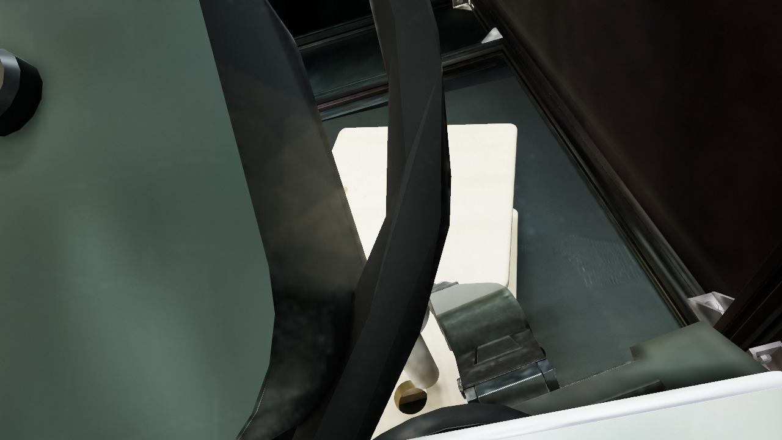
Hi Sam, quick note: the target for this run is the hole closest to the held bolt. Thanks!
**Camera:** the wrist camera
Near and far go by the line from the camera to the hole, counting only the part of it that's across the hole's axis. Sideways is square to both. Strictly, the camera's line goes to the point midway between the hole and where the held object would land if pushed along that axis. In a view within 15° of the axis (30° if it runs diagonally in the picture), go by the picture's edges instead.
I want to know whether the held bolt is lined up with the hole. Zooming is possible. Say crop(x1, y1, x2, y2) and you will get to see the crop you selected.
crop(380, 330, 490, 440)
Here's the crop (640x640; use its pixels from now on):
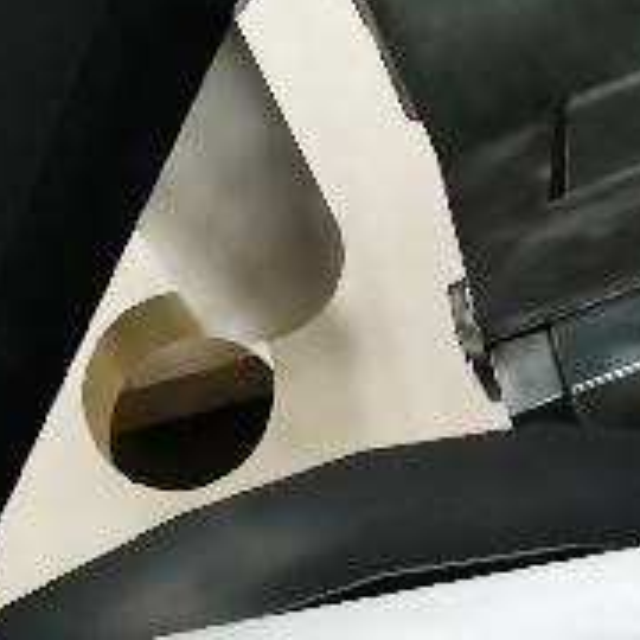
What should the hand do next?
Swing the held bolt's back end 4 degrees right and 14 degrees towards the camera, pivoting on its leading end. Shift the held bolt 10.9 mm left and 1.4 mm towards the camera. Then guide it straight in.
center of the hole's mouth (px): (178, 388)
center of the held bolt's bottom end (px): (265, 266)
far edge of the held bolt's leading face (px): (234, 203)
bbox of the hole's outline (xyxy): [82, 292, 274, 490]
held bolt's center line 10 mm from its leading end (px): (226, 200)
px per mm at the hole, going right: 12.0
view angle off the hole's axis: 20 degrees
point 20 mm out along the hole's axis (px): (133, 307)
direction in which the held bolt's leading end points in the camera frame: [0.36, 0.73, 0.59]
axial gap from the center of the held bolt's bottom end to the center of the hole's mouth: 11.0 mm
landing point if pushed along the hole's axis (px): (285, 312)
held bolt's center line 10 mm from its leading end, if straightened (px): (246, 221)
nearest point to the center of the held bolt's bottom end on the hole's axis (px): (154, 345)
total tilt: 15 degrees
